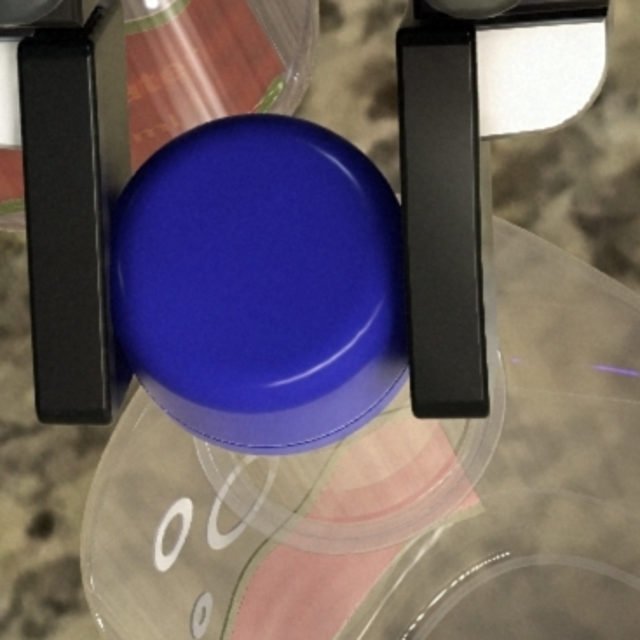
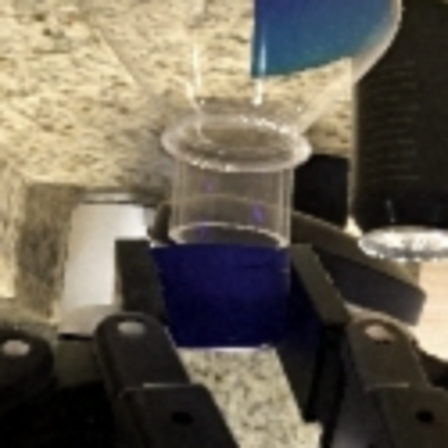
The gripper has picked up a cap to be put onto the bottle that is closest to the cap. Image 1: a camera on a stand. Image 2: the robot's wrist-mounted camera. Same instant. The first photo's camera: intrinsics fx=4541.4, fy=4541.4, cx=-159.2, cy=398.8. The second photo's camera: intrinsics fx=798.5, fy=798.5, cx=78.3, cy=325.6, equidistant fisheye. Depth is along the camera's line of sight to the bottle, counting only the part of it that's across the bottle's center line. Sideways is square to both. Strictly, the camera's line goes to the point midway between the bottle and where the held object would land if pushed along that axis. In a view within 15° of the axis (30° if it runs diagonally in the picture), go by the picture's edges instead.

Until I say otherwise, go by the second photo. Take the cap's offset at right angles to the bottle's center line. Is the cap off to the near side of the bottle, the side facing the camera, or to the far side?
near

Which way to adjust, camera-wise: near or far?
Far.

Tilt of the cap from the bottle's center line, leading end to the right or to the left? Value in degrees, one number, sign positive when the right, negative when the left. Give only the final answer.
-4.0

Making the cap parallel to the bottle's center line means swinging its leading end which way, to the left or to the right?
Right

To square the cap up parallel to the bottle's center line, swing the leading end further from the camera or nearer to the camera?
Further
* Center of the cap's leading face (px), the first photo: [274, 305]
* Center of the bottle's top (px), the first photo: [306, 330]
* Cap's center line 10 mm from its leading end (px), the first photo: [262, 280]
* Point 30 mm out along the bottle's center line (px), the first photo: [241, 218]
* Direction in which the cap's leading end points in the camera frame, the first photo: [0.20, 0.22, 0.95]
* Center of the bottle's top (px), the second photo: [228, 239]
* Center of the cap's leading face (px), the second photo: [217, 251]
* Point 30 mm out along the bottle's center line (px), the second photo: [215, 383]
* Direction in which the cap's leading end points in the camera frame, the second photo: [0.03, -1.00, 0.00]
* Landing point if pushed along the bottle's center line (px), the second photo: [218, 236]
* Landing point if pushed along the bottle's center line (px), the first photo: [281, 316]

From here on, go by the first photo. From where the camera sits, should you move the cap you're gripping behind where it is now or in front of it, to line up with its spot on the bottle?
In front

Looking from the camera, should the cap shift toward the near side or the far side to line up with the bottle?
Near side

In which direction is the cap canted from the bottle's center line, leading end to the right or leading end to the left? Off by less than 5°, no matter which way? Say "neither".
neither
